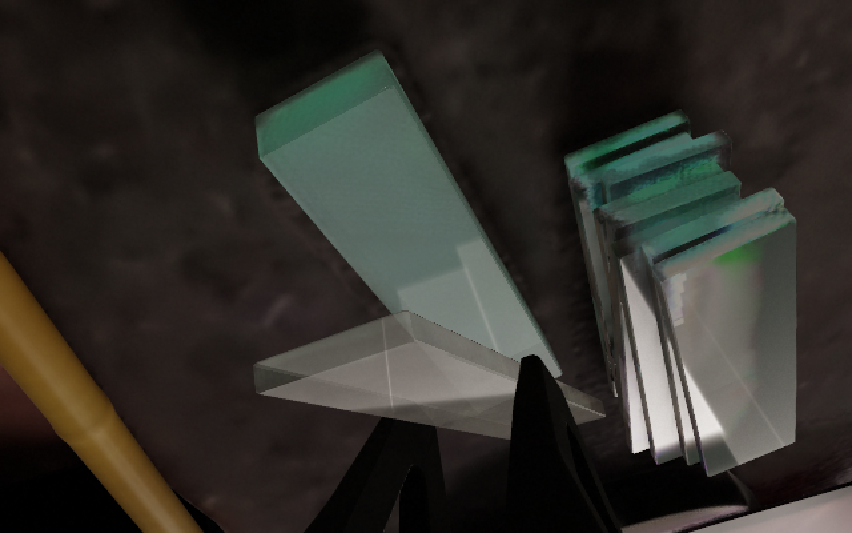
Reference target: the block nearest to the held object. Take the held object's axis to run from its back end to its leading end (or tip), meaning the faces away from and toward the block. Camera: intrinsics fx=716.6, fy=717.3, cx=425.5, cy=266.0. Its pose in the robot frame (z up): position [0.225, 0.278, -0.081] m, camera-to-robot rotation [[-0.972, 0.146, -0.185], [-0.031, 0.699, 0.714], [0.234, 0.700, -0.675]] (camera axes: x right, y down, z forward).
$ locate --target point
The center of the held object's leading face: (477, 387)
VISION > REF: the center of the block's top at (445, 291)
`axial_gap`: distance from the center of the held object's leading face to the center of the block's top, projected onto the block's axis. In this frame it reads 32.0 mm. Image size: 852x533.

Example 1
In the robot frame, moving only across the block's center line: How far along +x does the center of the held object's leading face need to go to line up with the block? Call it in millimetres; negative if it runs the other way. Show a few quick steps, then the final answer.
Move right ≈ 0.3 mm, along [-0.96, -0.27, 0.00]
Move farther from the camera ≈ 3.7 mm, along [-0.27, 0.96, 0.00]
x: 0.3 × -0.96 + 3.7 × -0.27 = -1.3 mm
=> -1.3
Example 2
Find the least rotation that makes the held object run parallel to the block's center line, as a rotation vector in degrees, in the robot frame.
[21, -1, 0]
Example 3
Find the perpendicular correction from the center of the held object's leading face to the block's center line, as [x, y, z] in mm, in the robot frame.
[-1.3, 3.5, 0.0]
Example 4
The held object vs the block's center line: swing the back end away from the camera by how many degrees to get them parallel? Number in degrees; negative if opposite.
-20
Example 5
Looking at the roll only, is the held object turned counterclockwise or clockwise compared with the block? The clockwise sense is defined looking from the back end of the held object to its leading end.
Counterclockwise
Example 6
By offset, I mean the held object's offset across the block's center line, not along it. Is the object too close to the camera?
Yes.
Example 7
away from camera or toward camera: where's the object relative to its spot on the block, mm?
toward camera, 3.7 mm
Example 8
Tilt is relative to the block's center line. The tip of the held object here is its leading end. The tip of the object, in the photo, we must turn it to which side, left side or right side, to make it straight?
left
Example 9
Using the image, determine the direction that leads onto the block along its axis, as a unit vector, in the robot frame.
[0.00, 0.00, -1.00]
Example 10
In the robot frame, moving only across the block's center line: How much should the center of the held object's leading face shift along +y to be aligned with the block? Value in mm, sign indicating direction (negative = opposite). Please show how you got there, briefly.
Move right ≈ 0.3 mm, along [-0.96, -0.27, 0.00]
Move farther from the camera ≈ 3.7 mm, along [-0.27, 0.96, 0.00]
y: 0.3 × -0.27 + 3.7 × 0.96 = 3.5 mm
=> 3.5
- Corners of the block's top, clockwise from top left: (255, 157), (393, 81), (565, 375), (476, 415)
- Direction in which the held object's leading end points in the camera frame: [-0.19, -0.91, 0.38]
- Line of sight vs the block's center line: 50°
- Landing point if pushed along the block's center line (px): (441, 282)
